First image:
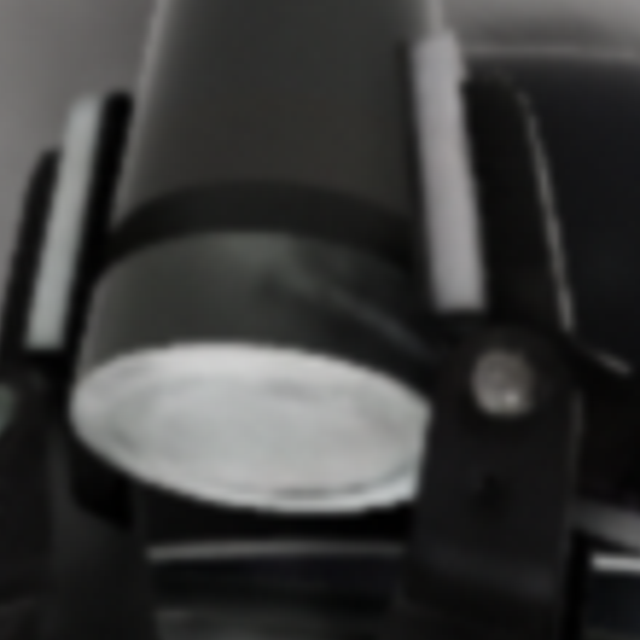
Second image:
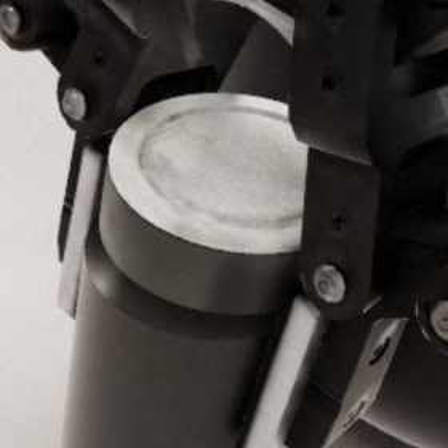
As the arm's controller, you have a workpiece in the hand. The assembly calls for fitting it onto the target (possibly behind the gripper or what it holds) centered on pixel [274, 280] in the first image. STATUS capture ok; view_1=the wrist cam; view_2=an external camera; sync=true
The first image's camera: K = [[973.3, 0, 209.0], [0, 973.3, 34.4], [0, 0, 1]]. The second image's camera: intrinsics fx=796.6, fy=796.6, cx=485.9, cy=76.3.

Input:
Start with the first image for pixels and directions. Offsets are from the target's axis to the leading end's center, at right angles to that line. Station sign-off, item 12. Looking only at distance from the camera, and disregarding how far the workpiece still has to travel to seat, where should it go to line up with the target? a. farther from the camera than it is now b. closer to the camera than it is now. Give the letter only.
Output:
b
